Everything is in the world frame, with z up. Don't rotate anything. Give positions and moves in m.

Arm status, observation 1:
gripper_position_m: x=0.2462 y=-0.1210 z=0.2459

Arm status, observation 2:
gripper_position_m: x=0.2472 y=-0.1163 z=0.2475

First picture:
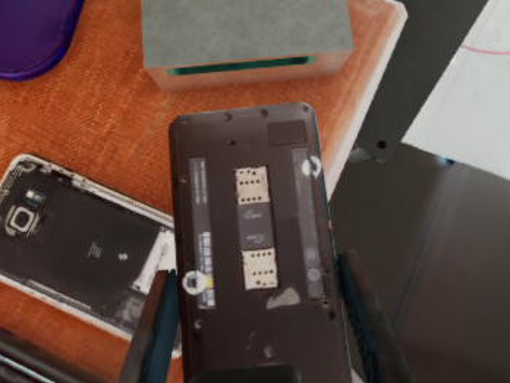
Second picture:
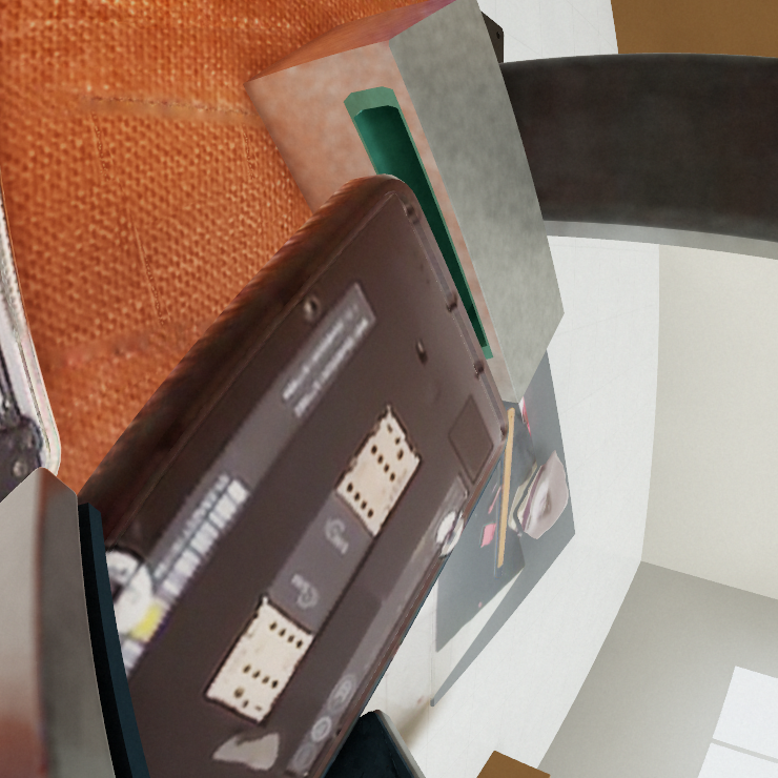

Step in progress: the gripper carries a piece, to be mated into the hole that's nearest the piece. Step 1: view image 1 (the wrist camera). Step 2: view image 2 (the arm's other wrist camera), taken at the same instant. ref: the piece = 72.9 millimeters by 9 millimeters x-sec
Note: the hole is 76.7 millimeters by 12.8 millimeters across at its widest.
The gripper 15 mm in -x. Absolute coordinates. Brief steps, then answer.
Now at x=0.2472 y=-0.1163 z=0.2475
Move by x=-0.0150 y=0.0000 z=0.0000
x: 0.2472 - 0.0150 = 0.2322
y: -0.1163 + 0.0000 = -0.1163
z: 0.2475 + 0.0000 = 0.2475
=> x=0.2322 y=-0.1163 z=0.2475
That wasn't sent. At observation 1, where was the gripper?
x=0.2462 y=-0.1210 z=0.2459
